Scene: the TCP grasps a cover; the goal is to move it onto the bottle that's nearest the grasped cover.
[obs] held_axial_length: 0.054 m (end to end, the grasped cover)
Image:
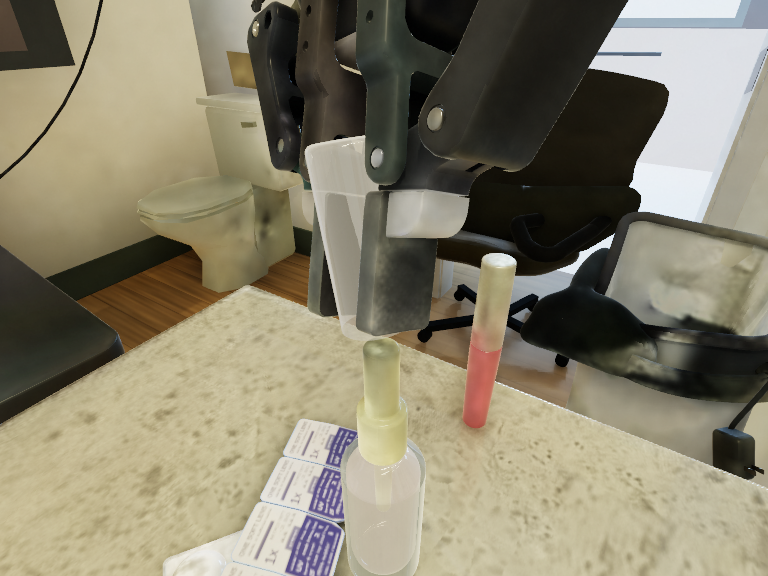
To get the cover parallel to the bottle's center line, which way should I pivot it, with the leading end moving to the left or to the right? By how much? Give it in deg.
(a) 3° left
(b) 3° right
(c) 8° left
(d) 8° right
c
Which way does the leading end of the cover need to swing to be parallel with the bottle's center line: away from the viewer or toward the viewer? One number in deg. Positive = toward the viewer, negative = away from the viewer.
-10
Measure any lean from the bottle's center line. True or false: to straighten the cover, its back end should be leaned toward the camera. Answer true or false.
true
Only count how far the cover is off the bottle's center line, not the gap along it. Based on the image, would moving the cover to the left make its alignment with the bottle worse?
Yes
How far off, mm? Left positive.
1.6 mm
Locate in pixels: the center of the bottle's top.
[381, 346]
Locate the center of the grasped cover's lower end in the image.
[376, 324]
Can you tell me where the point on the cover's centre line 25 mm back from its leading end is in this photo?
[362, 246]
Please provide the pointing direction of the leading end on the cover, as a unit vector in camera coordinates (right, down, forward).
[0.15, 0.92, 0.35]
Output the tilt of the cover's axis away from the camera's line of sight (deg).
65
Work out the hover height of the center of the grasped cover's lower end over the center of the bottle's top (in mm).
9.5
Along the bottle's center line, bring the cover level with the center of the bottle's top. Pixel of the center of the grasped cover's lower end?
[376, 348]
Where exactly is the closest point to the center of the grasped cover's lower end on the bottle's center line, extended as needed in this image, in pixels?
[381, 322]
